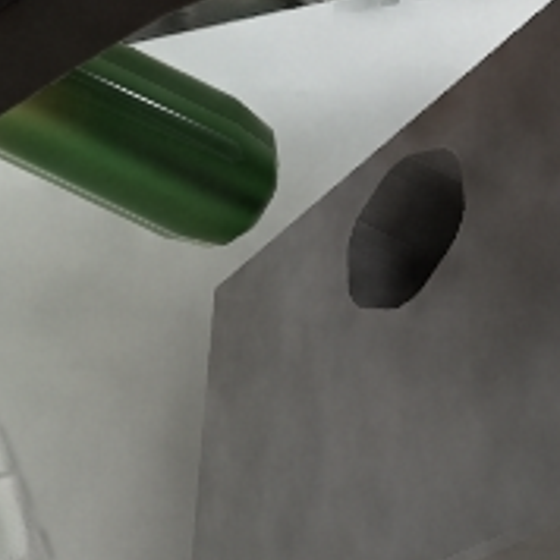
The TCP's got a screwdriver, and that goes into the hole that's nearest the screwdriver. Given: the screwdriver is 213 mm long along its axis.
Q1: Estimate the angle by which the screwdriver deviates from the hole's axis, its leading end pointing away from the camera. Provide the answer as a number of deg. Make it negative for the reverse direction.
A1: -1.4
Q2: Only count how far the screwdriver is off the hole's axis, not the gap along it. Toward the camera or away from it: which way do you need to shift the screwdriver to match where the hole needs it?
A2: Away
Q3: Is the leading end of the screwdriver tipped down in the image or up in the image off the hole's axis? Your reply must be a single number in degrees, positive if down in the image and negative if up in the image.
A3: -0.8
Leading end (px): [260, 197]
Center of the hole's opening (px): [401, 228]
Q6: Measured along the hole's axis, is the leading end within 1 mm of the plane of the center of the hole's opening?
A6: No
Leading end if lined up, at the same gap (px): [262, 158]
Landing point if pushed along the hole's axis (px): [403, 269]
